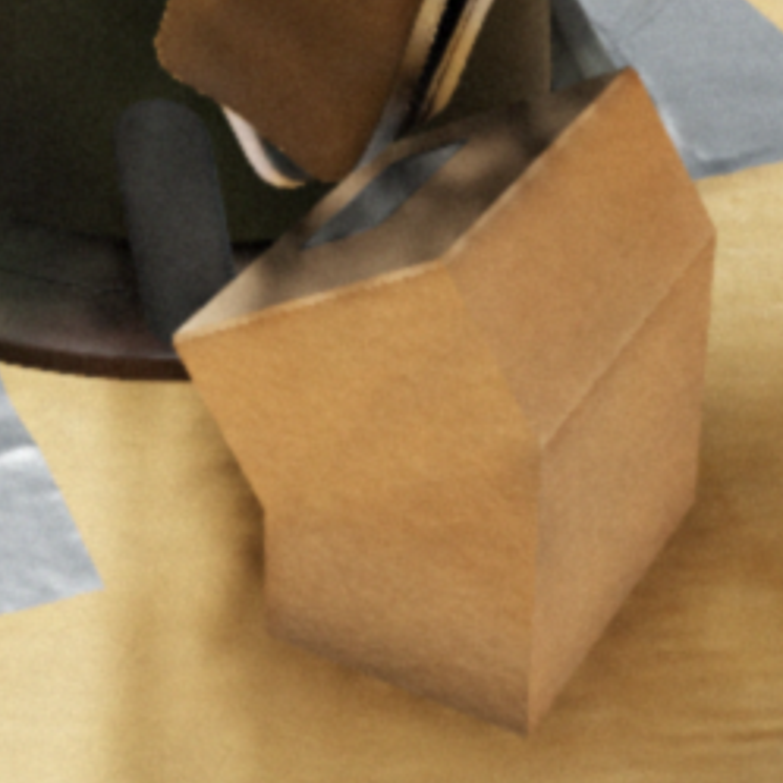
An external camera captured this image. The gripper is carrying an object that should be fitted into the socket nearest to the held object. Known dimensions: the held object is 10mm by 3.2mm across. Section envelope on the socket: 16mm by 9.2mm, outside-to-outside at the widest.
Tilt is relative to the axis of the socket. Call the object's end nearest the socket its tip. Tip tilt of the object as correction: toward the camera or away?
As correction, the tip should be tilted 3° away from the camera.
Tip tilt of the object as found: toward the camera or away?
As found, the tip is tilted 3° toward the camera.
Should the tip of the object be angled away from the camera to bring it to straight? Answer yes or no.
yes
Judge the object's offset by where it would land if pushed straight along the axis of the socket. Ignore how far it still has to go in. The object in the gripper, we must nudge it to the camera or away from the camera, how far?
To the camera, 11.5 mm.
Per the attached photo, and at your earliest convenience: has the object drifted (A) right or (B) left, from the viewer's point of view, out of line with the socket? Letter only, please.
B
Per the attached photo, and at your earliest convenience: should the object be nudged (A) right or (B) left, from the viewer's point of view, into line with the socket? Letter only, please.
A
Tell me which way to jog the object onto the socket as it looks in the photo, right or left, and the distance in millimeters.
Right, 5.0 millimeters
